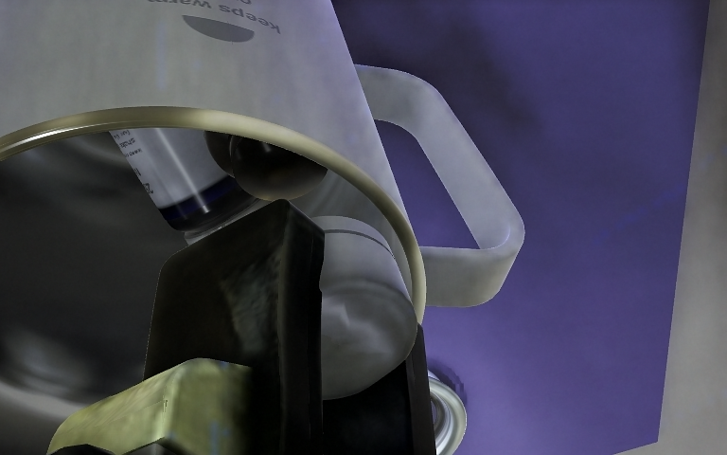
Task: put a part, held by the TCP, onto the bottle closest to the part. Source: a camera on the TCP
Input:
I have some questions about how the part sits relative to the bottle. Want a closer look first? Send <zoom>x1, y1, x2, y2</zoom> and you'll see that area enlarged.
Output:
<zoom>100, 25, 530, 455</zoom>
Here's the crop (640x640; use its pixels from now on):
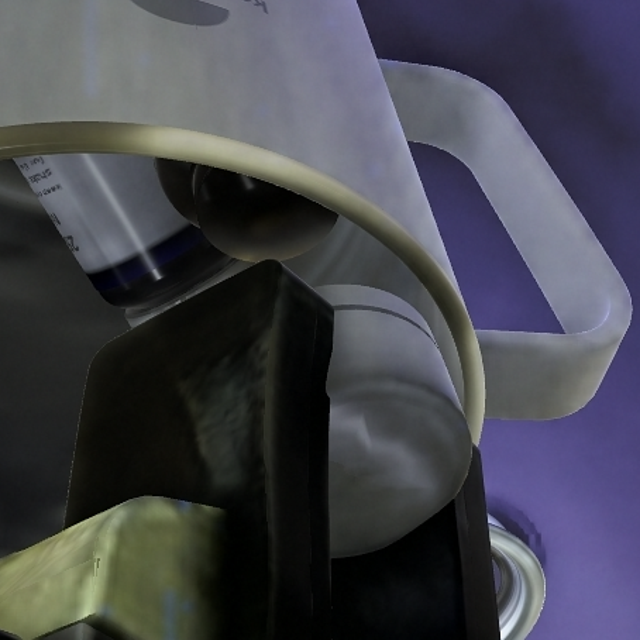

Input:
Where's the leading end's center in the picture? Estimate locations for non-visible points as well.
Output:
x=323, y=374

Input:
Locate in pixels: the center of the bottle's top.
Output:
x=269, y=206

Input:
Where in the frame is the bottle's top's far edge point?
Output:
x=281, y=261

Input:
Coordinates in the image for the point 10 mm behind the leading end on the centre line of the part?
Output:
x=347, y=450

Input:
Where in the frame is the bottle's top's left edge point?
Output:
x=197, y=221

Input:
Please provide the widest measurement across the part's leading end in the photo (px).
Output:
232

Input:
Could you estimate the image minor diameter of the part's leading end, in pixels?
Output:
169

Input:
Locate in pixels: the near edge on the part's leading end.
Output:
x=305, y=286

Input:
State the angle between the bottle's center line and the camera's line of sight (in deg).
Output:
38

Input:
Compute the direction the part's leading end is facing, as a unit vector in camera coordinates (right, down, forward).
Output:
[-0.25, -0.61, 0.75]

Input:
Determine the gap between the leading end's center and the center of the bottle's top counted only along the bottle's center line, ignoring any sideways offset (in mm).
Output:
28.4

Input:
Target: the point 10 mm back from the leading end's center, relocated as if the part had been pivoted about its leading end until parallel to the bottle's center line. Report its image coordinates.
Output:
x=341, y=455

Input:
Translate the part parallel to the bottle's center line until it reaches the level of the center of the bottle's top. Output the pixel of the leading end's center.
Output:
x=283, y=191

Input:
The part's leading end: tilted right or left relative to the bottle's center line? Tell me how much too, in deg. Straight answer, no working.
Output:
3° left

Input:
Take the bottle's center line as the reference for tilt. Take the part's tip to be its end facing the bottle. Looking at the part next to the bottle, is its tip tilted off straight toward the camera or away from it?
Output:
Its tip is tilted off away from the camera.

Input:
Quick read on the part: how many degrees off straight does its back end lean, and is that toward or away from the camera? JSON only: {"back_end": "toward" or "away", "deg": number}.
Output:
{"back_end": "toward", "deg": 3}

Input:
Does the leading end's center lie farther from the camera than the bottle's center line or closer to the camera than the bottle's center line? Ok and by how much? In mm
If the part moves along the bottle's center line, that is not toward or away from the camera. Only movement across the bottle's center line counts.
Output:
1.7 mm closer

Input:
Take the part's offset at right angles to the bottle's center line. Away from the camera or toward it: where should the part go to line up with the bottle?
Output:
Away from it
